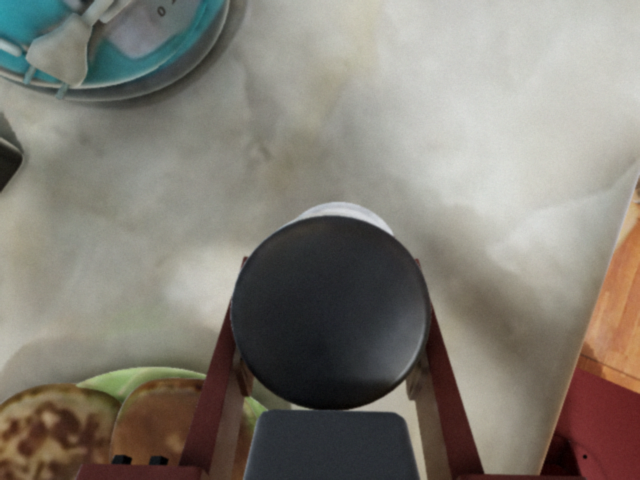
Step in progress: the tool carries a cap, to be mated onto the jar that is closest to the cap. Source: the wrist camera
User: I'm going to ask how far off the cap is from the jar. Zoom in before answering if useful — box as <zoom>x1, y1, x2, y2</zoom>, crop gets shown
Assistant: <zoom>100, 110, 470, 480</zoom>
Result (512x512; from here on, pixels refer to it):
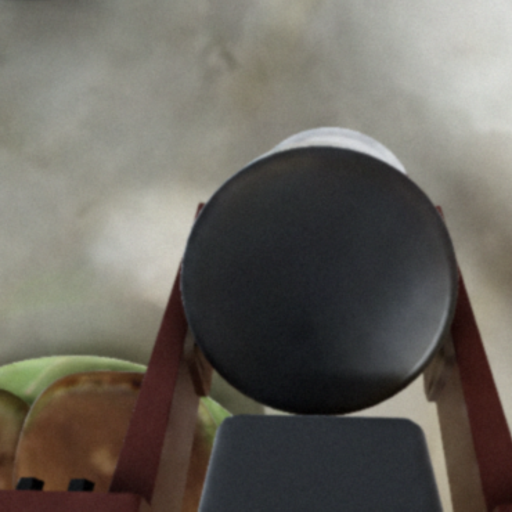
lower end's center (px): [317, 254]
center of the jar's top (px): [330, 212]
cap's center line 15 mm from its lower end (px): [318, 274]
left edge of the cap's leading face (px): [204, 254]
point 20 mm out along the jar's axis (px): [333, 203]
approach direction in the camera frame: [0.02, 0.15, 0.99]
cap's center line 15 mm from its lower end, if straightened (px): [318, 254]
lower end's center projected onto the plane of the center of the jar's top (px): [317, 254]
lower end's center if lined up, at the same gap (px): [331, 209]

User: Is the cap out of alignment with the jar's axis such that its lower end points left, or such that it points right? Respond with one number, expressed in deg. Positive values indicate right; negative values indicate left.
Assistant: -0.4

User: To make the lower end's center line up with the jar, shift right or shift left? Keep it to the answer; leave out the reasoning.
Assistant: right

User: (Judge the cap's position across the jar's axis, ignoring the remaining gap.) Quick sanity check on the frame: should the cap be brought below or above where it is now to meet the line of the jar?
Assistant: Above

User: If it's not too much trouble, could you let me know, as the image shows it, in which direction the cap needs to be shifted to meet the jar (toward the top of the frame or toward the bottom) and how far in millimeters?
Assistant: Toward the top of the frame, 10.0 mm

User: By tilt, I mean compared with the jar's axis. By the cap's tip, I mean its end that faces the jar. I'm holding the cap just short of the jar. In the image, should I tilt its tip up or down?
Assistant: Down
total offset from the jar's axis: 10.4 mm
